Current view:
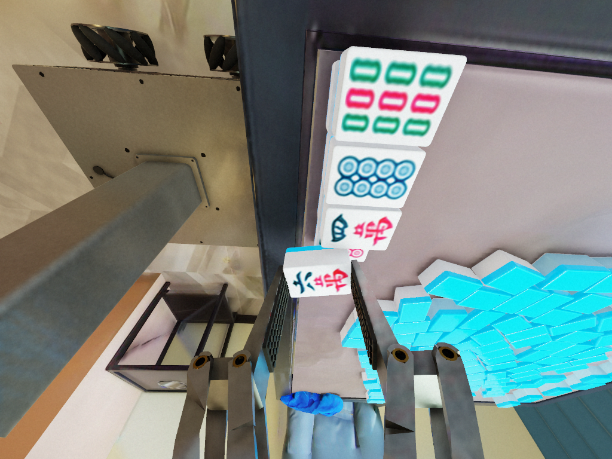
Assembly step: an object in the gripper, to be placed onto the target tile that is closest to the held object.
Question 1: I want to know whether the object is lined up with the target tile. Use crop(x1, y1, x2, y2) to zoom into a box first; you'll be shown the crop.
crop(210, 170, 400, 360)
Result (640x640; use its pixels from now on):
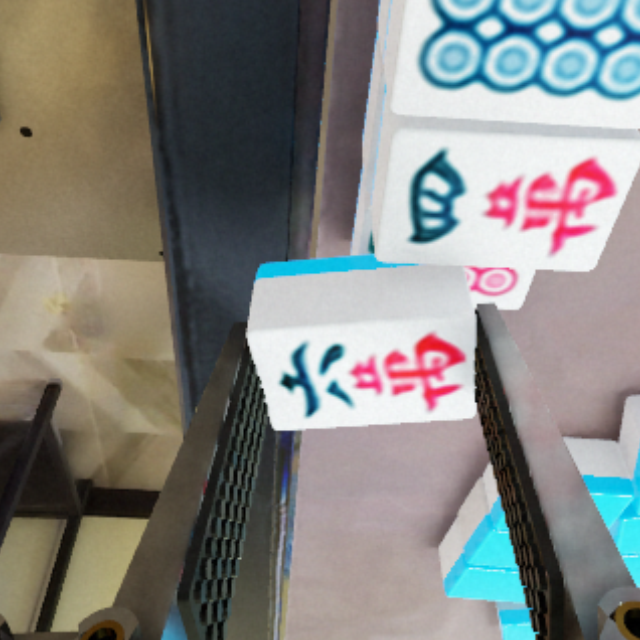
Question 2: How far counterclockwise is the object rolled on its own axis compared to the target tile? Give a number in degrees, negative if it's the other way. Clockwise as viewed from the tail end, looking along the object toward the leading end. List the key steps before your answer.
Across its leading end, its midline runs from (270, 310) to (458, 295)
Matched to the target tile, that would run from (269, 296) to (456, 310)
So it's rolled about 12° counterclockwise
Final answer: 12
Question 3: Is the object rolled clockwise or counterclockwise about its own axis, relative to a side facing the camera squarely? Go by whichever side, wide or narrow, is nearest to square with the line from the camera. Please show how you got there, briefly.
Across its leading end, its midline runs from (270, 310) to (458, 295)
Square to the camera, that would run from (269, 306) to (458, 300)
So it's rolled about 4° counterclockwise
Final answer: Counterclockwise
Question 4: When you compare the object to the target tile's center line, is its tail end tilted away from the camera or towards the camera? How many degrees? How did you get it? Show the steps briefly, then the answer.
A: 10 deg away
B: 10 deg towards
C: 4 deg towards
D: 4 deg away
If it were straight, the object would be seen about 48° from end-on
It's seen about 44° from end-on
Its tail end leans 48 - 44 = 4° towards the camera, so its leading end points away from the camera
Final answer: C
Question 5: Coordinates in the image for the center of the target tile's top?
(448, 262)
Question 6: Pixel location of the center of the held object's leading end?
(363, 303)
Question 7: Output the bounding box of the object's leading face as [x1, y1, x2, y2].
[258, 243, 459, 355]
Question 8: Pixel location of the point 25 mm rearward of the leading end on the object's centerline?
(366, 377)
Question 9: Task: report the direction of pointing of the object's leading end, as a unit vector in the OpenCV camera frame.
[0.02, -0.57, 0.82]
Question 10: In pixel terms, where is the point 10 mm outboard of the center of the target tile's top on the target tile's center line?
(453, 288)
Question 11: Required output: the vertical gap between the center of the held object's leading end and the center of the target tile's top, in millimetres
14.4 mm
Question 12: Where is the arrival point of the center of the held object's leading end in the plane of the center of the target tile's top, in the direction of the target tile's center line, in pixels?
(361, 265)
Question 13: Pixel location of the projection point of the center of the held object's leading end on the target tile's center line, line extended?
(456, 300)
